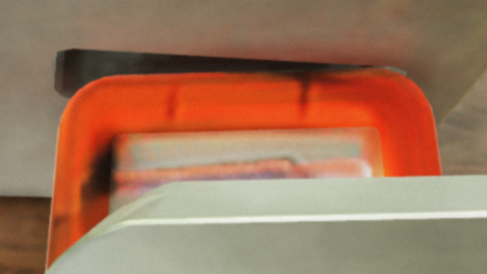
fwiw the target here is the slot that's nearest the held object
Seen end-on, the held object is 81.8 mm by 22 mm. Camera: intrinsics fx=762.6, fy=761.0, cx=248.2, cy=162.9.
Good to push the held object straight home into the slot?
Not yet. Roll the held object 11° clockwise, as seen from its rear end. Move the held object 3 mm left and 3 mm farther from the camera. Then slide it straight in.
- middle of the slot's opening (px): [231, 84]
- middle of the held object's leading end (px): [245, 86]
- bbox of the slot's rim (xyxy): [49, 47, 414, 114]
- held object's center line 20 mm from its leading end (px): [247, 165]
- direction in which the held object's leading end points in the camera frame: [-0.02, -0.91, 0.41]
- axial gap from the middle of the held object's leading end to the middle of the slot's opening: 3 mm
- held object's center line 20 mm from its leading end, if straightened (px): [248, 165]
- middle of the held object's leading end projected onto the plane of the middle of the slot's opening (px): [244, 76]
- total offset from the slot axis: 5 mm
